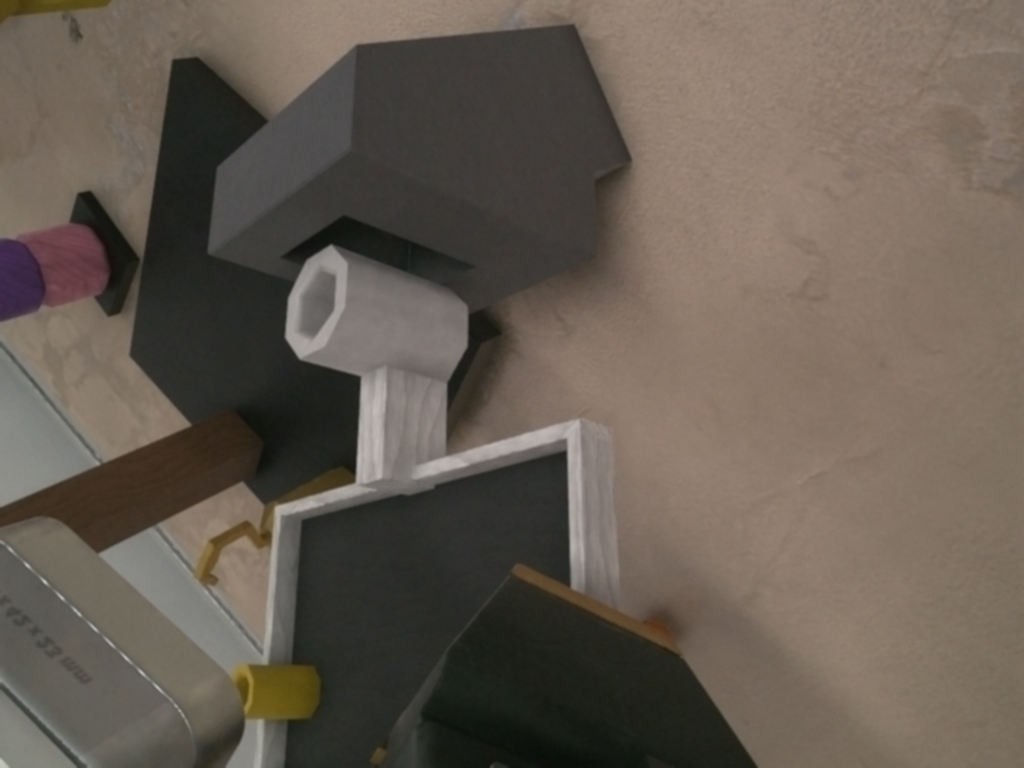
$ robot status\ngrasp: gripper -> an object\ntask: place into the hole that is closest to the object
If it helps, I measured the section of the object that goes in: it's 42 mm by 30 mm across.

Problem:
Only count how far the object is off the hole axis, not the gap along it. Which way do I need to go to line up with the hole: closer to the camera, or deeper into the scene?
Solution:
Closer to the camera.
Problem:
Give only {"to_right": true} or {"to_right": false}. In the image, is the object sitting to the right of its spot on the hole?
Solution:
{"to_right": true}
